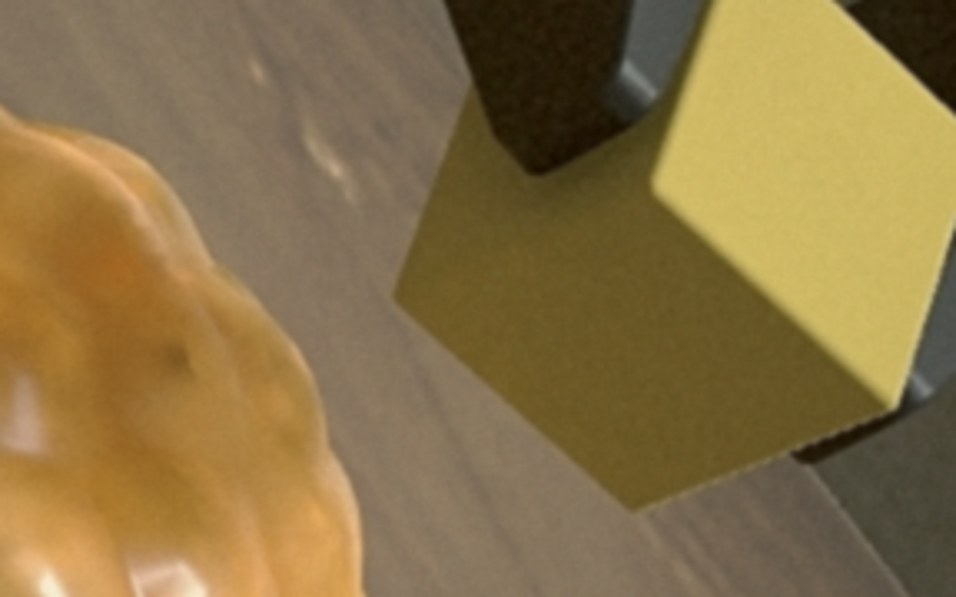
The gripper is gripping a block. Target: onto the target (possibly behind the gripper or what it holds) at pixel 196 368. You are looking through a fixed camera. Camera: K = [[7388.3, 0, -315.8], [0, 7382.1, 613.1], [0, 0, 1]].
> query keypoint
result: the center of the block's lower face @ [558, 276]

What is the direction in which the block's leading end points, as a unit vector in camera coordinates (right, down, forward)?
[-0.62, 0.27, 0.74]
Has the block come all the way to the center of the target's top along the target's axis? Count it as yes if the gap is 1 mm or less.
no
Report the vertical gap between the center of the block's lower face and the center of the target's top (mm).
26.2 mm
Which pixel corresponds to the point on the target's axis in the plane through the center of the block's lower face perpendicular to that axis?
[471, 218]
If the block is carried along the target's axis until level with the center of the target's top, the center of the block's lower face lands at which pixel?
[282, 423]
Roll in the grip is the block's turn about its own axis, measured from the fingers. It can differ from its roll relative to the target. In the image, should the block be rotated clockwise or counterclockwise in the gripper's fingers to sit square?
clockwise
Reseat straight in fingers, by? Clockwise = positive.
+6°
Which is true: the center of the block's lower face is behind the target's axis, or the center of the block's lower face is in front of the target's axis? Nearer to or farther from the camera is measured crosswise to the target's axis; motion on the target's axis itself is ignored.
behind
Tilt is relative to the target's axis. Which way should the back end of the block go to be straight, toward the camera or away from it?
Away from the camera, by 7°.
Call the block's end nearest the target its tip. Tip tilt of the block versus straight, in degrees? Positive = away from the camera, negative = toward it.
+7°
